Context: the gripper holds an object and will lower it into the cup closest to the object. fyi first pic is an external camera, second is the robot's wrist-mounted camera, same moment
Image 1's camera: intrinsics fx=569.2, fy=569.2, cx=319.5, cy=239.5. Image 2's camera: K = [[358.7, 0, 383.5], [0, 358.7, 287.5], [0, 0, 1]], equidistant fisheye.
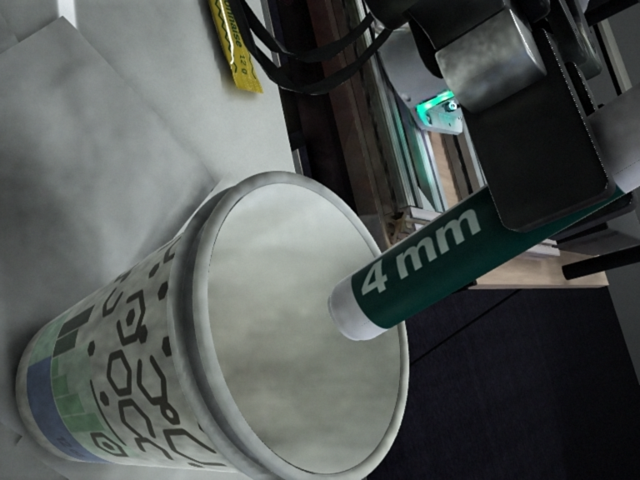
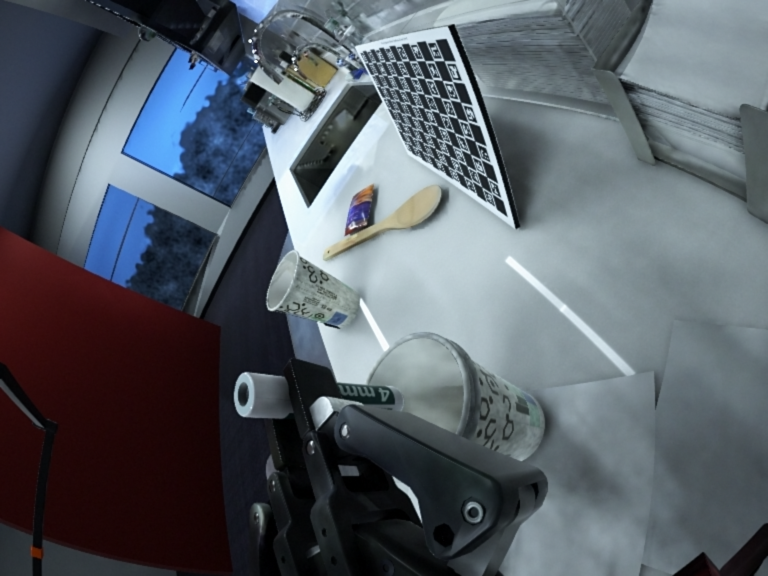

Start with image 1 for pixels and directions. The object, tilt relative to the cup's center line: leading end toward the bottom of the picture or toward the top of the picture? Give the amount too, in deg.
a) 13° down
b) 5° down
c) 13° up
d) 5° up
a

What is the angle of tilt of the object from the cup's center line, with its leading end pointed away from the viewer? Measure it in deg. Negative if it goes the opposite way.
-2

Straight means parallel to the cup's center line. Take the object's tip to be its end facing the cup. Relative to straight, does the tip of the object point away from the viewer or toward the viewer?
toward
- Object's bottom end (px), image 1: (346, 315)
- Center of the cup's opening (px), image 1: (324, 318)
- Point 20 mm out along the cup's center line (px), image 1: (382, 302)
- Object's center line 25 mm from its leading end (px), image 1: (417, 271)
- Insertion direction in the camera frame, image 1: [-0.77, 0.30, 0.57]
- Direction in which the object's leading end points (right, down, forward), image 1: [-0.70, 0.51, 0.50]
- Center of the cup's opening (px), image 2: (404, 405)
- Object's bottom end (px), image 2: (394, 401)
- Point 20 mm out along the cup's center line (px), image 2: (378, 398)
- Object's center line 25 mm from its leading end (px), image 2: (363, 401)
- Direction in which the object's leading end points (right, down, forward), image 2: [0.65, 0.24, 0.72]
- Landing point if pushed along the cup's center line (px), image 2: (403, 404)
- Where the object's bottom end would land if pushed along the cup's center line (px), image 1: (325, 321)
